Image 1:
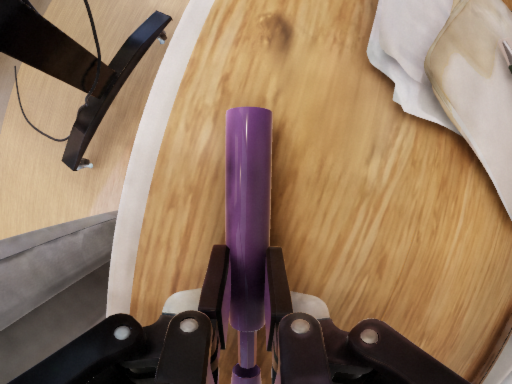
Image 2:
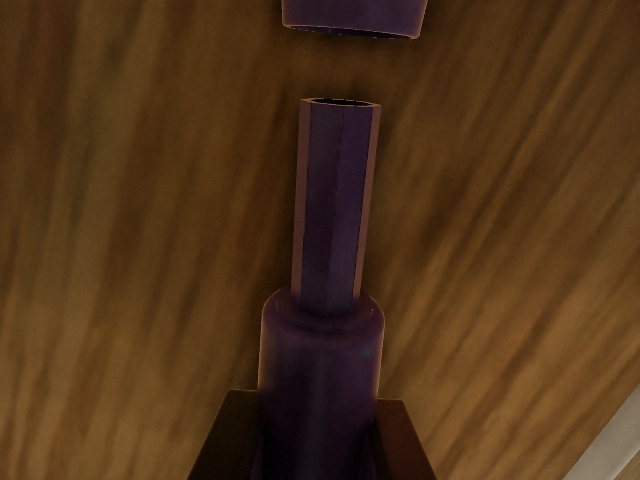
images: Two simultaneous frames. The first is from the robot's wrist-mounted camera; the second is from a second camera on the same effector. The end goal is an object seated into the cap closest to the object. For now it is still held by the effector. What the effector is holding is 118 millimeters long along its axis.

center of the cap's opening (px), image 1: (246, 369)
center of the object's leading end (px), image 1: (247, 362)
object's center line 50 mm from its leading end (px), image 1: (247, 277)
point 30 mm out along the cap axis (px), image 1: (247, 325)
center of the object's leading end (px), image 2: (340, 102)
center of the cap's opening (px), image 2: (350, 32)
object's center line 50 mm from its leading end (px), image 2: (312, 441)
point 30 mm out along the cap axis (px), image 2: (325, 276)
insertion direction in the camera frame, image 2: [0.09, -0.92, -0.39]
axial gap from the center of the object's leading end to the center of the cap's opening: 7 mm
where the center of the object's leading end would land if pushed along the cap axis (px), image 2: (348, 31)
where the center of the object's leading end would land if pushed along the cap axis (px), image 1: (247, 372)
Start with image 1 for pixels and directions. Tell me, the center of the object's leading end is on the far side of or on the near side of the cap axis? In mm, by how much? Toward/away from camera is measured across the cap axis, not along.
near side, 2 mm
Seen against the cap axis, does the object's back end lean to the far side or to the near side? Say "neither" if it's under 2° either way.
neither
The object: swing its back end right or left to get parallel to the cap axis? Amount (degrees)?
right, 1°
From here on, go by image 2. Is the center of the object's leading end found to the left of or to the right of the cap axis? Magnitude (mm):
0 mm
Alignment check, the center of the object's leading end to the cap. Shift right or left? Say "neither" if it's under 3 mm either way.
neither
